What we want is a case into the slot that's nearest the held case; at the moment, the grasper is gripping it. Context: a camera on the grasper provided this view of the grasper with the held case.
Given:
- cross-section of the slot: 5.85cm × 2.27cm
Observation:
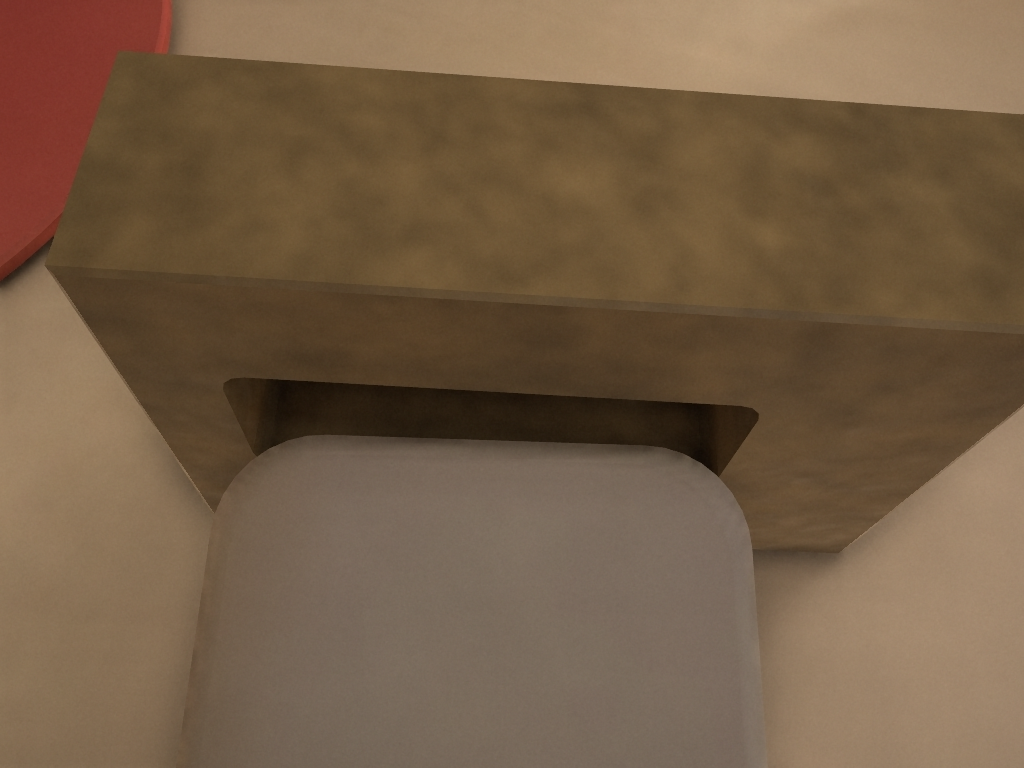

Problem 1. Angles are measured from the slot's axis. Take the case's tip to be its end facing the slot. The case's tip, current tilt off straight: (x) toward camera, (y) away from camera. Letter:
x
